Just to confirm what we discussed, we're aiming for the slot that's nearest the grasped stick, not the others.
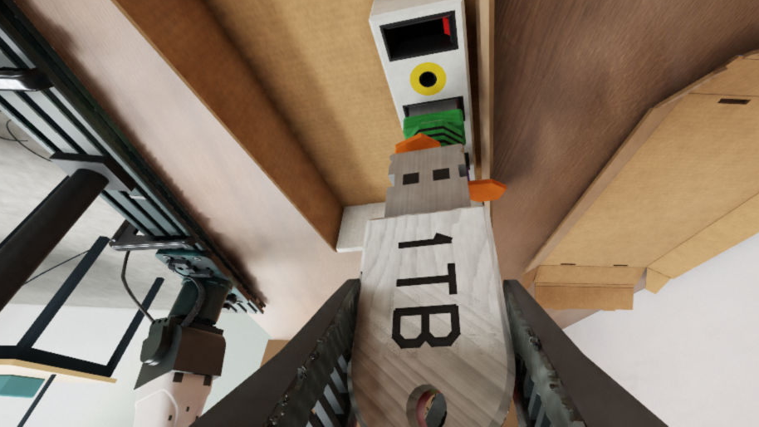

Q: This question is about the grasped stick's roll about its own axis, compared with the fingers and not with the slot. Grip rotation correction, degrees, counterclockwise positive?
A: -7°
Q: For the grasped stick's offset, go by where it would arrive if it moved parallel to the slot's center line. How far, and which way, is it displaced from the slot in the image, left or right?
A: 3.9 mm right
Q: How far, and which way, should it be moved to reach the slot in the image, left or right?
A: 3.9 mm left
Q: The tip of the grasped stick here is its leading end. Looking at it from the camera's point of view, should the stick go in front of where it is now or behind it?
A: front
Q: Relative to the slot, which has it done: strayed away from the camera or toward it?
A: away
